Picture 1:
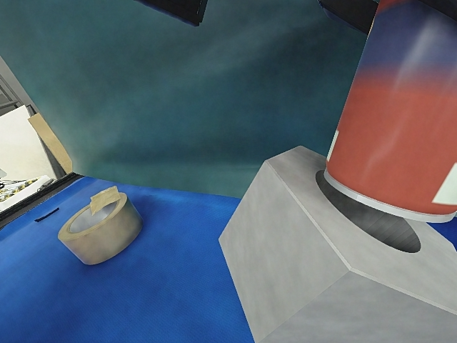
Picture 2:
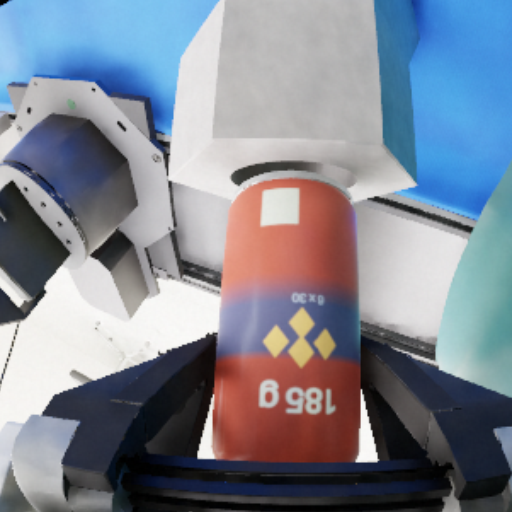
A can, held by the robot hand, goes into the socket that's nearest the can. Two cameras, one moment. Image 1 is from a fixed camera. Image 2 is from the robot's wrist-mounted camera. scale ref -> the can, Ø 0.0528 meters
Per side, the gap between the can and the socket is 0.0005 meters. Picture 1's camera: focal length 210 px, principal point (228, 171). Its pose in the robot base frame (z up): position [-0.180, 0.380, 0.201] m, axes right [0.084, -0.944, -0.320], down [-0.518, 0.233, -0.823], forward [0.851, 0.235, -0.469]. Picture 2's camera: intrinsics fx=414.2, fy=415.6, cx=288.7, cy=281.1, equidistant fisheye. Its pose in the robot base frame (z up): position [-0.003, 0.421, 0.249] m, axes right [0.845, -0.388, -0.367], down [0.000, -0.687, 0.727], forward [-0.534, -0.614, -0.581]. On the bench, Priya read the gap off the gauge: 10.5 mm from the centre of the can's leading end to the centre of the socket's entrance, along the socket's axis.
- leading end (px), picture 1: (380, 189)
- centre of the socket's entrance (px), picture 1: (363, 204)
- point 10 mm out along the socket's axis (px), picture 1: (379, 189)
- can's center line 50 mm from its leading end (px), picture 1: (435, 72)
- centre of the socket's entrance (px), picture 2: (293, 180)
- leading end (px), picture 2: (292, 204)
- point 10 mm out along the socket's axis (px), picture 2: (293, 203)
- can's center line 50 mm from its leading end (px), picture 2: (289, 321)
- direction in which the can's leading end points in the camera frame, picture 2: [0.03, -0.94, 0.33]
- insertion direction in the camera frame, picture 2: [0.02, -1.00, 0.03]
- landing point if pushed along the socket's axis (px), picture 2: (293, 180)
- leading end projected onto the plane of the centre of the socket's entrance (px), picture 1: (364, 204)
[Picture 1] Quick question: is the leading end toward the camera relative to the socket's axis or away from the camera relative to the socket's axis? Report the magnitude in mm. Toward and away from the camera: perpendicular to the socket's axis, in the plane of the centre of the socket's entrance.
toward, 0.2 mm
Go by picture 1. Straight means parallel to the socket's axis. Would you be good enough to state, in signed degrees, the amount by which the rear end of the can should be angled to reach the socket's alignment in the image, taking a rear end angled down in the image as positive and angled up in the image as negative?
+17.3°
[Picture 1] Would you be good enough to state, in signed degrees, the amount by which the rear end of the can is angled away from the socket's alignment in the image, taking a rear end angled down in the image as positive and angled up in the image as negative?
-17.3°
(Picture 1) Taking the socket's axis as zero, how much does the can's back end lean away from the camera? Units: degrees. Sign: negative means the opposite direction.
-4.2
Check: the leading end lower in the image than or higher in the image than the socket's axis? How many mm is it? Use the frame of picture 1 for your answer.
lower, 0.3 mm
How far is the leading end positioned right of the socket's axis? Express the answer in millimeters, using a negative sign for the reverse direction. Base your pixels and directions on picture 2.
-0.3
